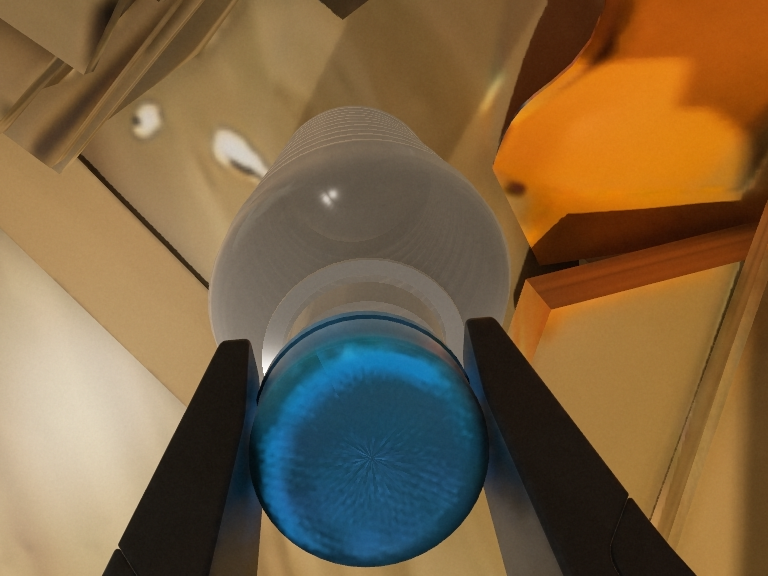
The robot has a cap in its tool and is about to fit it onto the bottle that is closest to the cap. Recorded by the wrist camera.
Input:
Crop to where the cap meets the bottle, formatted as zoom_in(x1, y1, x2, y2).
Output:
zoom_in(200, 226, 550, 576)
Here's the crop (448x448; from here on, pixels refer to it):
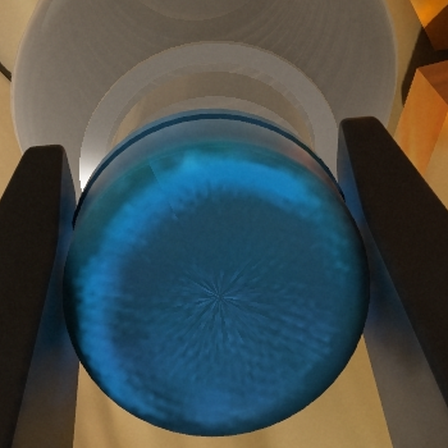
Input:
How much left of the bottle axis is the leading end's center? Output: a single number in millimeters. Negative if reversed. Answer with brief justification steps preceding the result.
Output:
Leading end at (212, 247), bottle at (212, 198)
Gap along the axis ≈ 8.0 mm
Pushed straight on, it lands at (207, 217)
Its miss has a component of 7.0 px left
Scale that way ≈ 8.34 px/mm
Offset = 7.0 / 8.34 = 0.8 mm
Final answer: 0.8
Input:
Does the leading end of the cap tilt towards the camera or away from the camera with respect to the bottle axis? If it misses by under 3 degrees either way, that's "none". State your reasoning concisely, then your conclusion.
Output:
If it were straight, the cap would be seen about 27° from end-on
It's seen about 18° from end-on
Its rear end leans 27 - 18 = 9° towards the camera, so its leading end points away from the camera
Final answer: Away
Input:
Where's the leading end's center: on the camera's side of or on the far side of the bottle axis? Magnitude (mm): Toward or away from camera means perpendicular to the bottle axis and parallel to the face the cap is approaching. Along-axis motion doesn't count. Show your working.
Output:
Leading end at (212, 247), bottle at (212, 198)
Gap along the axis ≈ 8.0 mm
Pushed straight on, it lands at (207, 217)
Its miss has a component of 17.3 px away from the camera
Scale that way ≈ 7.63 px/mm
Offset = 17.3 / 7.63 = 2.3 mm
Final answer: 2.3 mm to the far side
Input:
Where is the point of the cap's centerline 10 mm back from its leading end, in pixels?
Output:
(217, 276)
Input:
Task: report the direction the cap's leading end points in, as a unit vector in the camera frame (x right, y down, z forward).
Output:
[-0.07, -0.16, 0.98]
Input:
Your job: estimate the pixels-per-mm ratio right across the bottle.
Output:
8.4
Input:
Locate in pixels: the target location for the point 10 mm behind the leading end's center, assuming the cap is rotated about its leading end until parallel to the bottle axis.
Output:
(218, 289)
